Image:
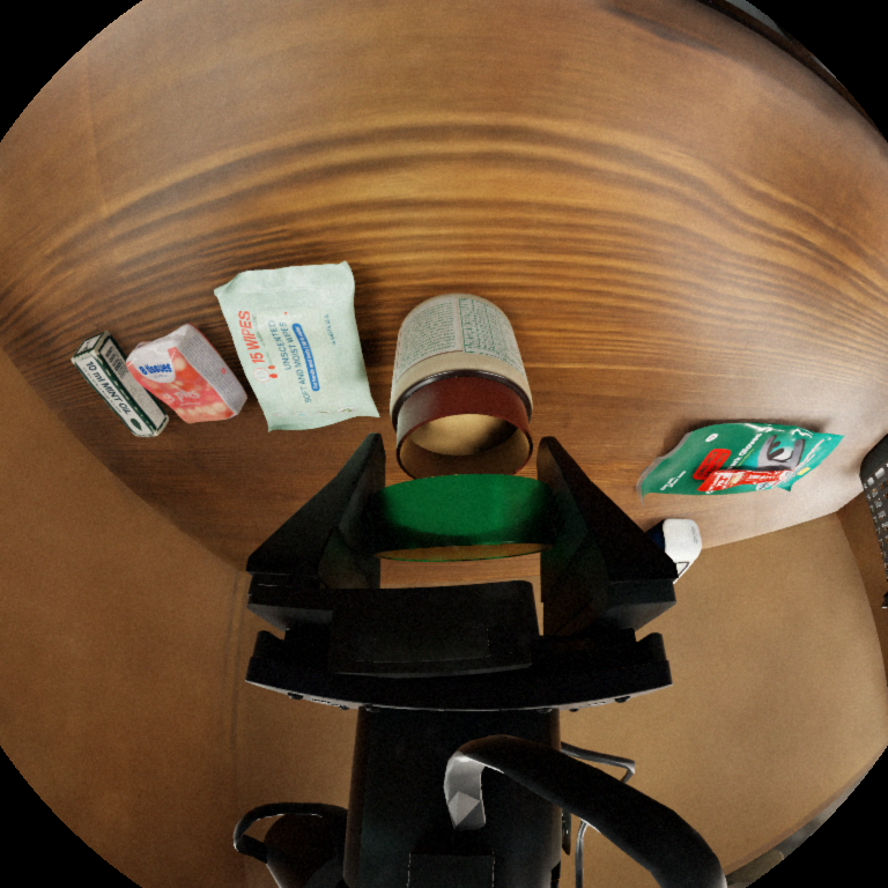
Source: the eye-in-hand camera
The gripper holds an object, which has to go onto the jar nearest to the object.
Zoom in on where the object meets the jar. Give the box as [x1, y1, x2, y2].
[310, 290, 610, 590]
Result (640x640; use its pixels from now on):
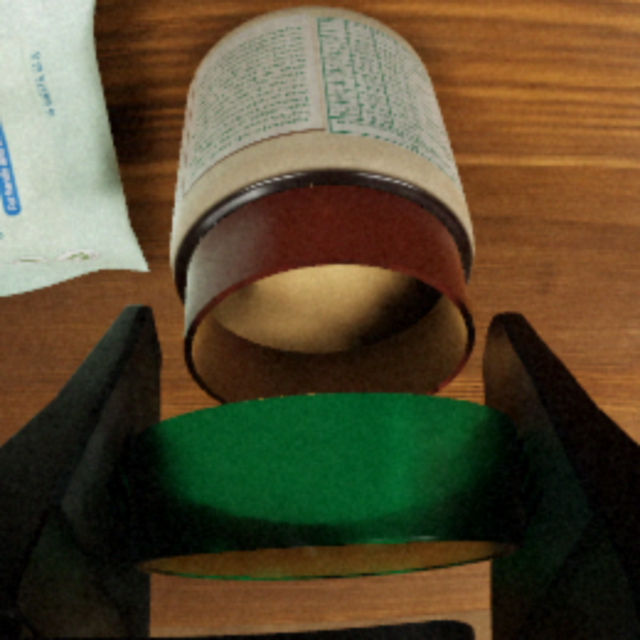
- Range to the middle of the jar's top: 15.9 cm

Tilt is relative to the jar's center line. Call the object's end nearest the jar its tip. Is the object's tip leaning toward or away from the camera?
It's leaning toward the camera.

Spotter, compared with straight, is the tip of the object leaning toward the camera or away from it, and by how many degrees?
Toward the camera, 14°

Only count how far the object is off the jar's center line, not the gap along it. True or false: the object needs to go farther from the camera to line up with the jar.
True

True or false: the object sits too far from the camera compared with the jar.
False
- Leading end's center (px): (323, 449)
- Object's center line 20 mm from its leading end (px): (329, 563)
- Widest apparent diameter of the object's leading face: 384 px
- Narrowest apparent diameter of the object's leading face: 92 px
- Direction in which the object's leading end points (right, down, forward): [-0.03, -0.93, 0.38]
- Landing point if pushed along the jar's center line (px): (315, 331)

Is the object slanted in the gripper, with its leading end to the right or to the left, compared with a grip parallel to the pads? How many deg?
Left, 3°
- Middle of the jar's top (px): (330, 355)
